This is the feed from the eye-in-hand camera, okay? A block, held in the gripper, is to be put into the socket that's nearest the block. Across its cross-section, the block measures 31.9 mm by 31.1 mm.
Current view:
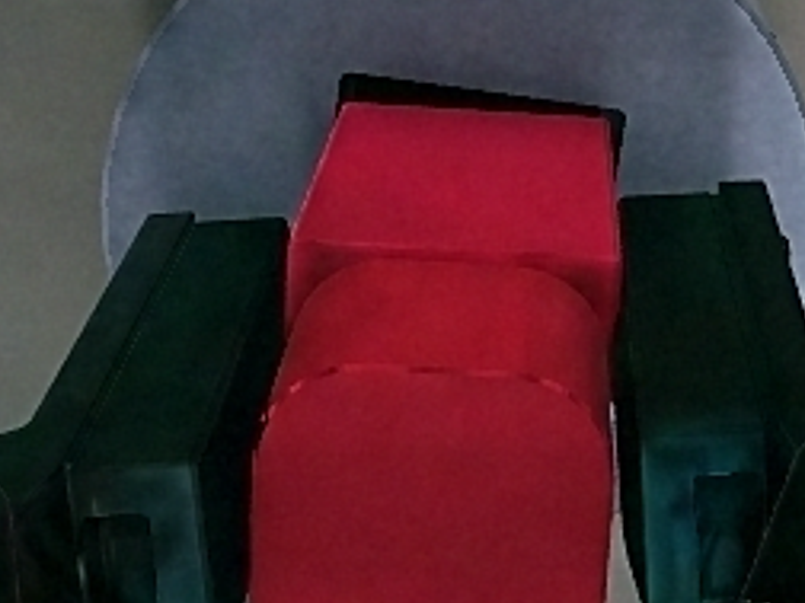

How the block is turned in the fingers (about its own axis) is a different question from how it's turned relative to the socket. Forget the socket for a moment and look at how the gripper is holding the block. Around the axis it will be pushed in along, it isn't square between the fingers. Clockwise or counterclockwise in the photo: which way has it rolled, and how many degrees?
clockwise, 7 degrees

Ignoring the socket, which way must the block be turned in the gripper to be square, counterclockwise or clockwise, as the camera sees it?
It must be turned counterclockwise in the gripper.

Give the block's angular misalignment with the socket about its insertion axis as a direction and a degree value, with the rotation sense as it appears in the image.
anticlockwise 5 deg
